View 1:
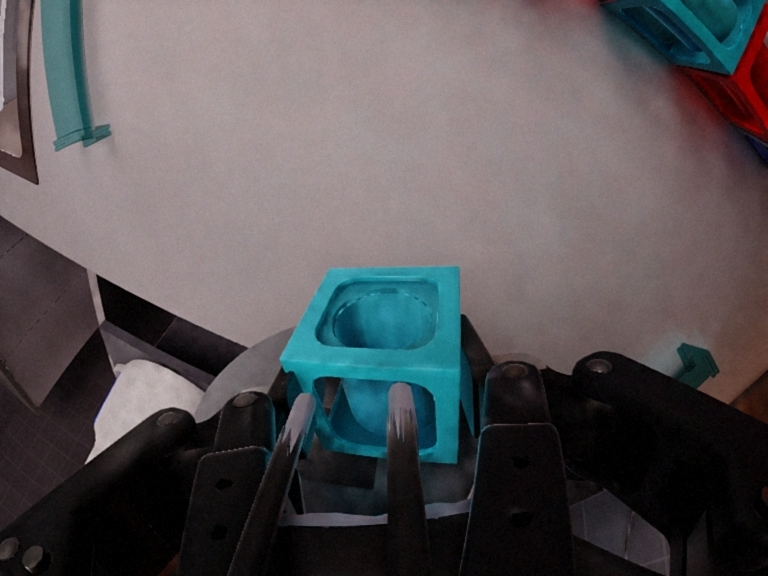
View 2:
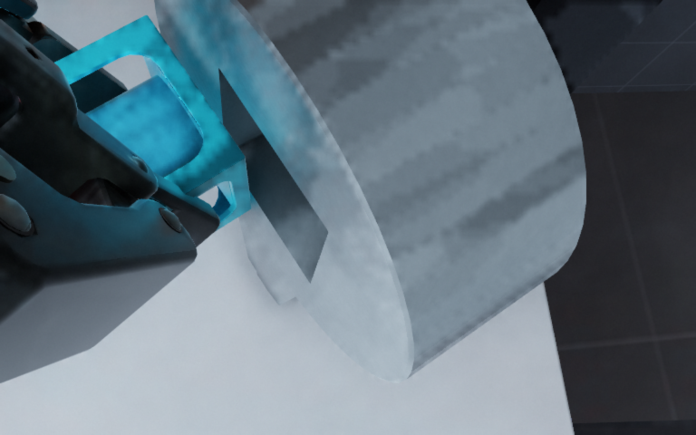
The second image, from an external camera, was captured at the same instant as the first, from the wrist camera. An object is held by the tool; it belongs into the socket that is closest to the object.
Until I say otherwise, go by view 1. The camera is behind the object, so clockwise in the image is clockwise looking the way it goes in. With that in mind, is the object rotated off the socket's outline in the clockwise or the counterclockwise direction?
It's rotated off in the clockwise direction.

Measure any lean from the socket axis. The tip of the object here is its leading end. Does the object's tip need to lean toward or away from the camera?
It needs to lean away from the camera.

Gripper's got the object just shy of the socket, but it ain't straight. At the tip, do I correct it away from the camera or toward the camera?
Away

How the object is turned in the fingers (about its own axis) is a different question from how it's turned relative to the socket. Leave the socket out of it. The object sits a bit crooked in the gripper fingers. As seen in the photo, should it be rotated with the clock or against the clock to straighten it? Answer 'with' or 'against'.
against

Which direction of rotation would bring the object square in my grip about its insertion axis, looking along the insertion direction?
Counterclockwise

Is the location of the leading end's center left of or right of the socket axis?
Right

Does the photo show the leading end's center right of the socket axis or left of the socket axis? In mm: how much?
29 mm right

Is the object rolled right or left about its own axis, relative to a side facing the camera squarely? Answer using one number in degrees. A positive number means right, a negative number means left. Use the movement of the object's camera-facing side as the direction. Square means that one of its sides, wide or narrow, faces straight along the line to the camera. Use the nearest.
-16.5
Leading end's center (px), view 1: (397, 405)
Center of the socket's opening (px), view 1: (320, 423)
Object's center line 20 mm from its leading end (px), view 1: (390, 368)
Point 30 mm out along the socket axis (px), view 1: (295, 374)
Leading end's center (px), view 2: (204, 121)
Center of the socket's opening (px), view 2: (269, 186)
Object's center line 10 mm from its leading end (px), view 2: (173, 139)
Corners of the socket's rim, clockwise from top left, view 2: (218, 67), (329, 229), (310, 283), (225, 155)
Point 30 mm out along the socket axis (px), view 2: (164, 245)
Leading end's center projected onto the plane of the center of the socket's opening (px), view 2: (213, 116)
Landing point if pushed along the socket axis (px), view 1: (398, 409)

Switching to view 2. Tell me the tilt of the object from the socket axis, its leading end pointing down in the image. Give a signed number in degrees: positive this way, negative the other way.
-3.0

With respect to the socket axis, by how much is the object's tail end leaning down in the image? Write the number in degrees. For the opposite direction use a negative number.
3.0
